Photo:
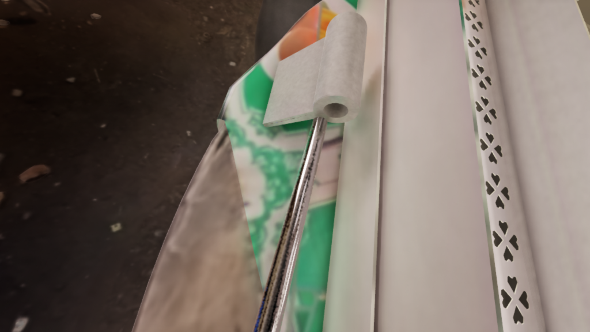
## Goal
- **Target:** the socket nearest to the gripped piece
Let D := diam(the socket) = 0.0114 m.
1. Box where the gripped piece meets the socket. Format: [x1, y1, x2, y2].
[280, 80, 380, 180]
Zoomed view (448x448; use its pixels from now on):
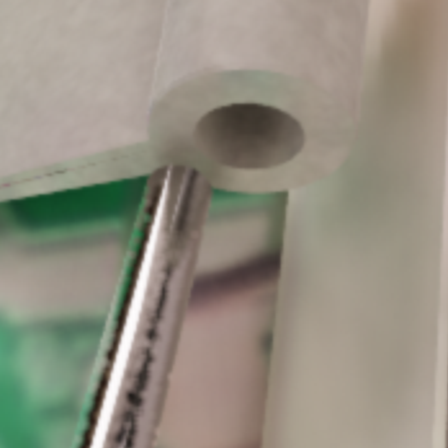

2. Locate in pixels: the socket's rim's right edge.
[304, 144]

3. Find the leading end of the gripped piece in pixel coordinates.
[179, 190]

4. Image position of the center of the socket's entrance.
[248, 138]

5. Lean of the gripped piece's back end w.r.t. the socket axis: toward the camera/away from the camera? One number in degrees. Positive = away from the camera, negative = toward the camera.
-14

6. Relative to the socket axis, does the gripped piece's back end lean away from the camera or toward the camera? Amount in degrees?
14° toward

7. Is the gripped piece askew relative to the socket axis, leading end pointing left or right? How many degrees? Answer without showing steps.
3° right

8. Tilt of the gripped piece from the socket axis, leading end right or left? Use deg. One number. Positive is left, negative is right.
-3

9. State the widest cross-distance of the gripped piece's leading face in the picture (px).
67

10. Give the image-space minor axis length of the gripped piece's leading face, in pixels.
49

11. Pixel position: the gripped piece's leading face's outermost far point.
[176, 213]

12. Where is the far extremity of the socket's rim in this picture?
[241, 169]

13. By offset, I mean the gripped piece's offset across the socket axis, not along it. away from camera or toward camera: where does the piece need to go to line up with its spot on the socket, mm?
toward camera, 7.5 mm

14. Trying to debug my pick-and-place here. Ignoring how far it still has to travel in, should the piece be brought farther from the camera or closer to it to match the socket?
Closer

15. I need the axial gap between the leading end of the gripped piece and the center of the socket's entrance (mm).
2.5

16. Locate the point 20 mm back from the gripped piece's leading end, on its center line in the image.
[142, 331]

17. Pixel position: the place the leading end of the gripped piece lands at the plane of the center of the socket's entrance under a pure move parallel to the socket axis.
[182, 171]
